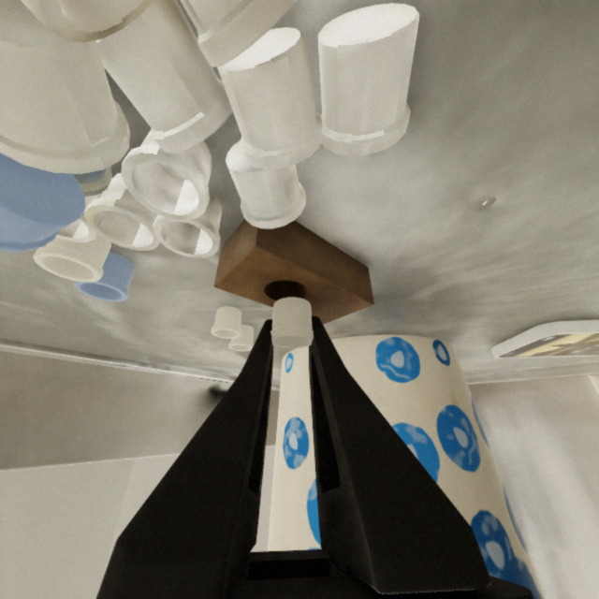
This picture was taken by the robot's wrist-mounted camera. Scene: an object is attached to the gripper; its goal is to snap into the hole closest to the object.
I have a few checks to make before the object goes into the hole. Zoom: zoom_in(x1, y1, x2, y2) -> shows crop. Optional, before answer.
zoom_in(250, 240, 350, 340)
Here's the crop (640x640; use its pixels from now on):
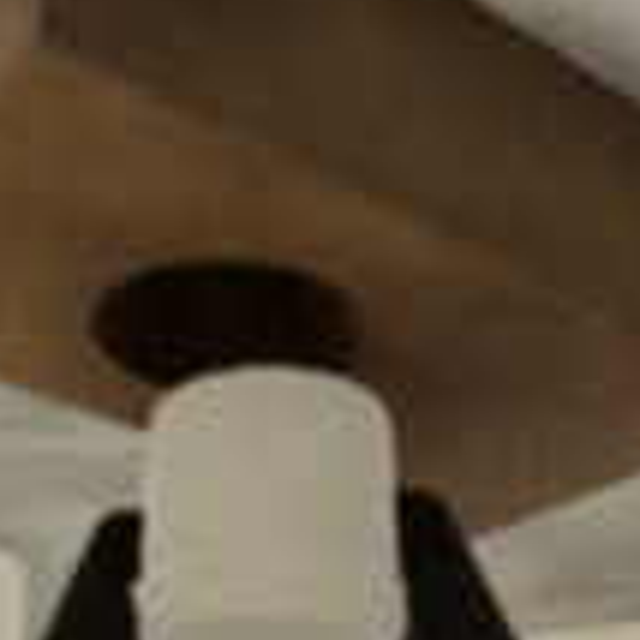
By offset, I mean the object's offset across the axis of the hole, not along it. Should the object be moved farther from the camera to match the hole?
No
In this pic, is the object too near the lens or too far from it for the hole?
Too far
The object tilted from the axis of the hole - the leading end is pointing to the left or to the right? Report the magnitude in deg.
1° left
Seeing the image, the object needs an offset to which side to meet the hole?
The left
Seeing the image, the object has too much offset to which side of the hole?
The right
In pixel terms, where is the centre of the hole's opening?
(230, 333)
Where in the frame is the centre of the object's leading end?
(271, 420)
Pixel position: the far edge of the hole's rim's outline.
(230, 397)
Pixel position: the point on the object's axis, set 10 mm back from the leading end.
(270, 553)
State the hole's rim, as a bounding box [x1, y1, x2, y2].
[92, 259, 367, 396]
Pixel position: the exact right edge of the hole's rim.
(369, 337)
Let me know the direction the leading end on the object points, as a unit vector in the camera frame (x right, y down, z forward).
[-0.01, -0.88, 0.47]
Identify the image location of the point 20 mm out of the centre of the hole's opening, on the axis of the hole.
(220, 626)
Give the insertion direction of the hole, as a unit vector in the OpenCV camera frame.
[0.00, -0.88, 0.47]
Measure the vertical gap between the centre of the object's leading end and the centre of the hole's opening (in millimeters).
1.8
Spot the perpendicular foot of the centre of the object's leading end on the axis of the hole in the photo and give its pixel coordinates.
(229, 358)
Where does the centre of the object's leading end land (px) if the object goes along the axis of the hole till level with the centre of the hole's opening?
(271, 397)
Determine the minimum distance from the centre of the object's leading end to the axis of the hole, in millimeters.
9.4
